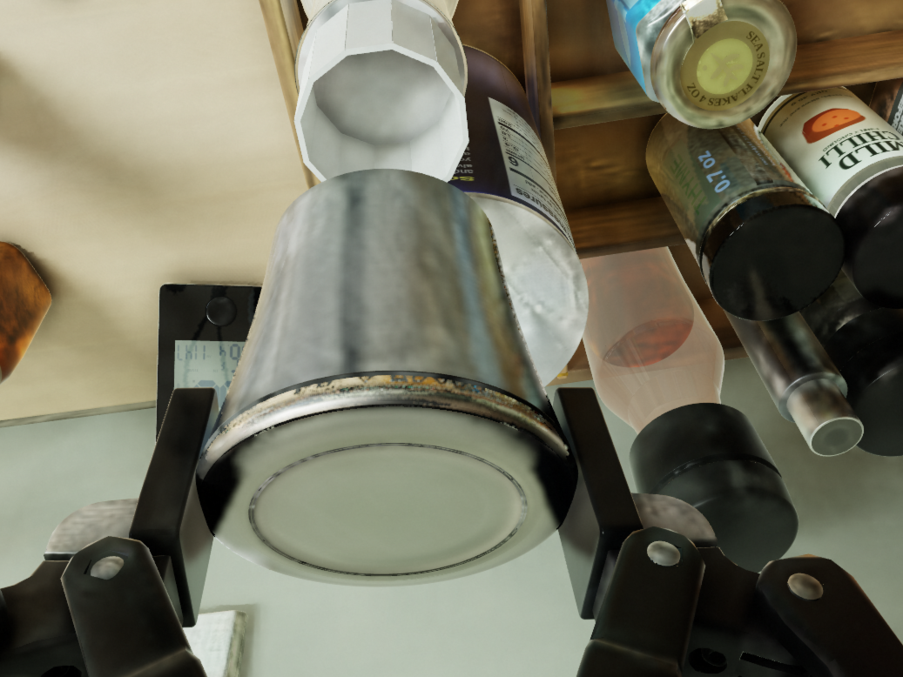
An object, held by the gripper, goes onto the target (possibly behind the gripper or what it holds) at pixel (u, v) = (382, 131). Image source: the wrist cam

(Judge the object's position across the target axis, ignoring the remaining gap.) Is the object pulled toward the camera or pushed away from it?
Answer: pushed
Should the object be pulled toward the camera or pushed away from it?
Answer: pulled
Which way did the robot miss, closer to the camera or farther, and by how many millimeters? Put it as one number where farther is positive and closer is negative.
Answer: +11.1 mm
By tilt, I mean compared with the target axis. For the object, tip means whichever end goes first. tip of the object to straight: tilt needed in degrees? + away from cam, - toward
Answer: +14°
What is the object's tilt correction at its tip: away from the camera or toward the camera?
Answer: The tip needs 14° away from the camera.
